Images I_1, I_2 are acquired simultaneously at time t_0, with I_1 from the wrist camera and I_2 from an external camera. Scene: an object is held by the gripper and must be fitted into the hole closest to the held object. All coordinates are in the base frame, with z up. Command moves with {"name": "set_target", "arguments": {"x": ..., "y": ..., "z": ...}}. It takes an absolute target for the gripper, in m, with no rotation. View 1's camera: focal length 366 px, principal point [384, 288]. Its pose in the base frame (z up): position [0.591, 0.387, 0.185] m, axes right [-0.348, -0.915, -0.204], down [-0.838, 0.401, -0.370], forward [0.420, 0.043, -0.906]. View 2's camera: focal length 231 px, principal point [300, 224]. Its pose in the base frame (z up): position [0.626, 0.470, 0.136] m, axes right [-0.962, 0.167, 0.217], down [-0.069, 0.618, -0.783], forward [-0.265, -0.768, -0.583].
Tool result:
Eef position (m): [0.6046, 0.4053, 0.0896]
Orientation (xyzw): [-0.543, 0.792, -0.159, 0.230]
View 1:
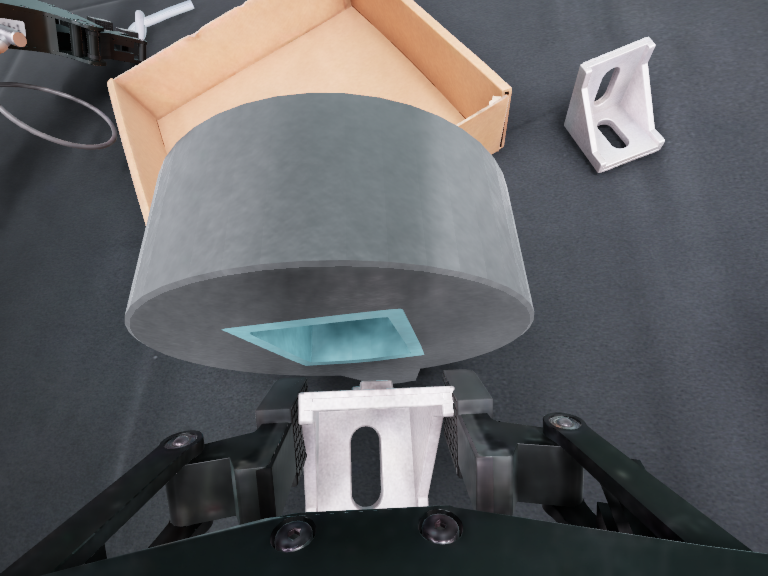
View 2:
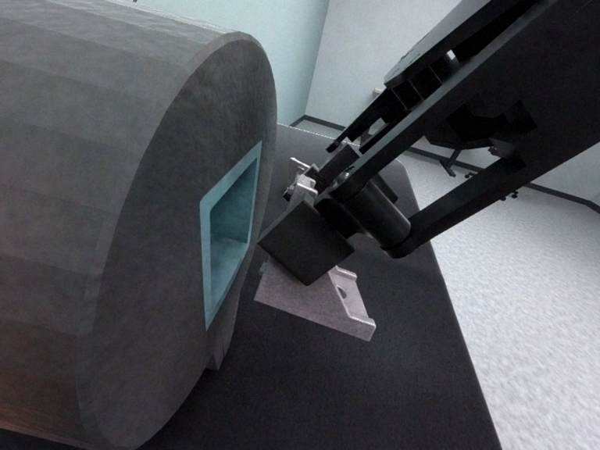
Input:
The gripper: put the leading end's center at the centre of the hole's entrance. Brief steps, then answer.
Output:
Now at [0.6046, 0.4053, 0.0896]
Move by [0.0134, 0.0036, 0.0001]
x: 0.6046 + 0.0134 = 0.6180
y: 0.4053 + 0.0036 = 0.4089
z: 0.0896 + 0.0001 = 0.0897
So: {"name": "set_target", "arguments": {"x": 0.6180, "y": 0.4089, "z": 0.0897}}
